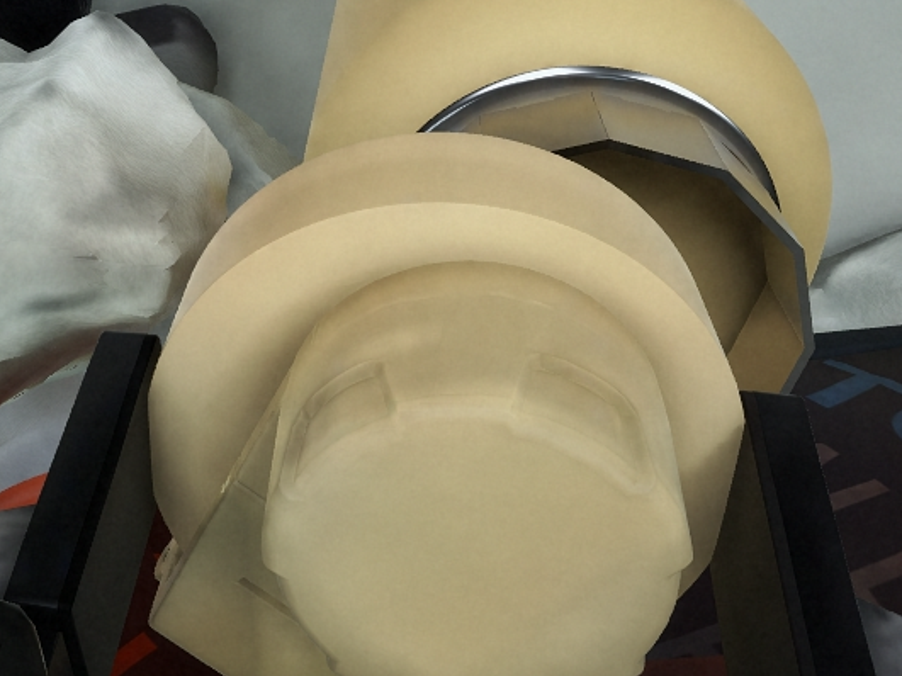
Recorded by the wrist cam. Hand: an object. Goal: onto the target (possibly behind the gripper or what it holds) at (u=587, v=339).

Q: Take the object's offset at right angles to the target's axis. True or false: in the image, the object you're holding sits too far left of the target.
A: True
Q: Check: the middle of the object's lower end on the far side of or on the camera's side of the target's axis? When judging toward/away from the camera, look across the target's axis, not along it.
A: camera's side
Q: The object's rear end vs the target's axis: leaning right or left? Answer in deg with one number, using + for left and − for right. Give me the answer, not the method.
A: 0.8
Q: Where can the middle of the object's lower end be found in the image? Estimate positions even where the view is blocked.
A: (433, 372)
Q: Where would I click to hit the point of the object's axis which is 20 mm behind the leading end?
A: (432, 471)
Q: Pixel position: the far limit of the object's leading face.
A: (466, 571)
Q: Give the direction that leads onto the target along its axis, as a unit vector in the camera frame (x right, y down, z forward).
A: [0.12, -0.45, 0.89]
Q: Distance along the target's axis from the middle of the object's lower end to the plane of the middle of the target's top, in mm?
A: 17.0 mm
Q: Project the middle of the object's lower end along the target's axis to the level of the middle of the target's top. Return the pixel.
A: (432, 305)
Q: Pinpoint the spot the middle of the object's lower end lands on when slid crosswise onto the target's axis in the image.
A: (604, 410)
